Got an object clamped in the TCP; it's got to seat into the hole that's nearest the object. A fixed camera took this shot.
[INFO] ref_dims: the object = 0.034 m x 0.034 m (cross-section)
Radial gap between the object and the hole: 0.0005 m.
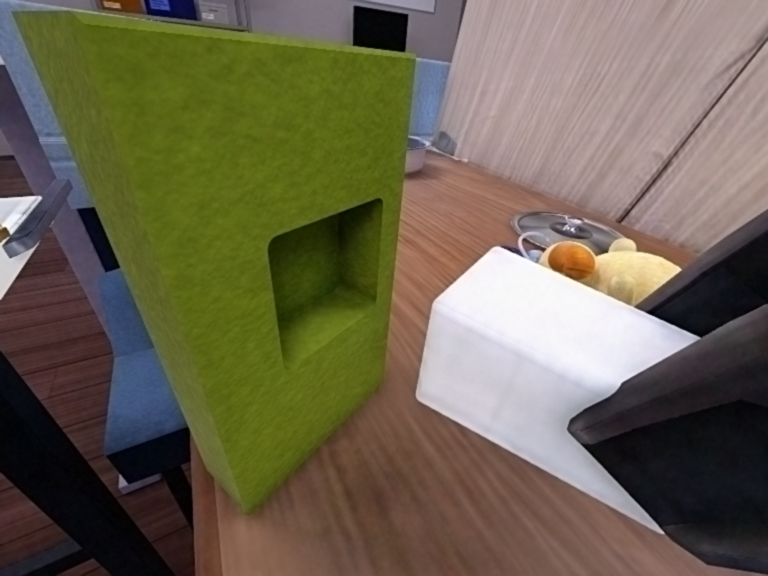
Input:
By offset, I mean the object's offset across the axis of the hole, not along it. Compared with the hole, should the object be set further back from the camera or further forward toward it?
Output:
Further forward

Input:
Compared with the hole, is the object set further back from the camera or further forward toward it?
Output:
Further back
